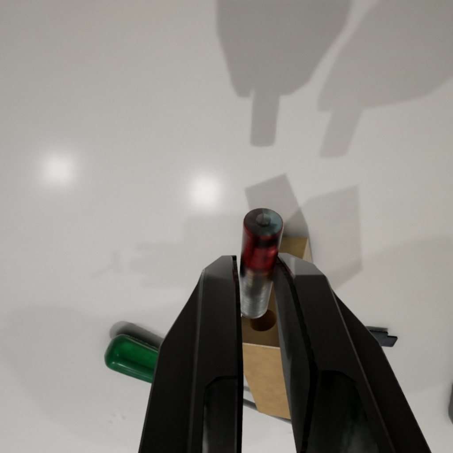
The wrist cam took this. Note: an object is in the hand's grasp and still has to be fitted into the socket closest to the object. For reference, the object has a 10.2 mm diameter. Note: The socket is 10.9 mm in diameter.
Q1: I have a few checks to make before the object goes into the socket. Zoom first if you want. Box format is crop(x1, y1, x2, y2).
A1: crop(120, 190, 380, 450)
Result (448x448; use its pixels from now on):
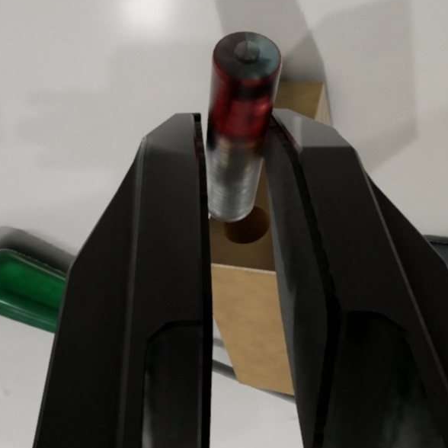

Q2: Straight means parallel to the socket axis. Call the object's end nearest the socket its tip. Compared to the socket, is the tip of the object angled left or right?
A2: Left.

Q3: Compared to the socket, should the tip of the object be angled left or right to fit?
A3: Right.

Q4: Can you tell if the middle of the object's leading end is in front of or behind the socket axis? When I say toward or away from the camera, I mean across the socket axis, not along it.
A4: In front

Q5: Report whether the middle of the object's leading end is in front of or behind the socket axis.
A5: In front

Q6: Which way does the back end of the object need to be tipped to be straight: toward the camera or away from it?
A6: The back end needs to be tipped away from the camera.
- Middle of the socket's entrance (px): [245, 224]
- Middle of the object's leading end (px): [227, 200]
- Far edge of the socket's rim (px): [240, 206]
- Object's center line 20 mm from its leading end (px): [235, 144]
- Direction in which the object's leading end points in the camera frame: [-0.01, 0.66, 0.75]
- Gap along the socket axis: 17.7 mm
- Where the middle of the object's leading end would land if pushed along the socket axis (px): [245, 256]
